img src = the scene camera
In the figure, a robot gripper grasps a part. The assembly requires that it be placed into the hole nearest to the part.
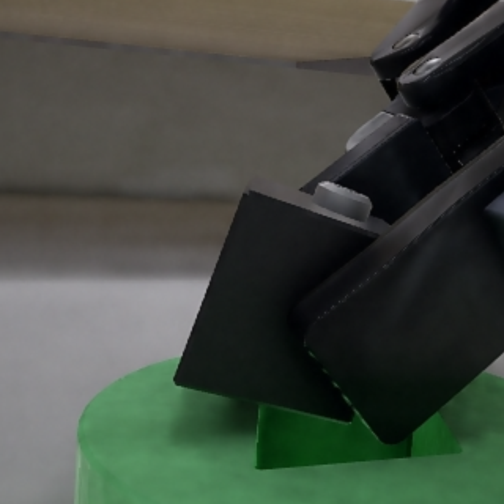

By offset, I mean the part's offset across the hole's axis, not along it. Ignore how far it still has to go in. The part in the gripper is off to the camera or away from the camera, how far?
Away from the camera, 1.4 mm.

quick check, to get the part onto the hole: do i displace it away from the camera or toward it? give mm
toward the camera, 1.4 mm

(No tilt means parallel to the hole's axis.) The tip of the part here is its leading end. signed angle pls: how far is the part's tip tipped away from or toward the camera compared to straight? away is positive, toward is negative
-2°

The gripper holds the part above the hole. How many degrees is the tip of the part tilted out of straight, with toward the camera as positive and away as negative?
+2°

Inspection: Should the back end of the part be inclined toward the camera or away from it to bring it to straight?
The back end should be inclined 2° toward the camera.

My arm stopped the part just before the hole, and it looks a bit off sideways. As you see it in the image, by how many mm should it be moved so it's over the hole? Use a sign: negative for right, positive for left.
-12.5 mm

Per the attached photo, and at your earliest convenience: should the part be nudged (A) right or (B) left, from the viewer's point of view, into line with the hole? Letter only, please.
A

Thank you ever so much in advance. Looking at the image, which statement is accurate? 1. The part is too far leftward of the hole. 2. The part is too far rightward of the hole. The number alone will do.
1

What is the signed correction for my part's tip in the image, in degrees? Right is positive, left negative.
17°

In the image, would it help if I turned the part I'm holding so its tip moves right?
Yes

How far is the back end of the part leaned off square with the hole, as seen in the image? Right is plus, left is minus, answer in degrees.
17°
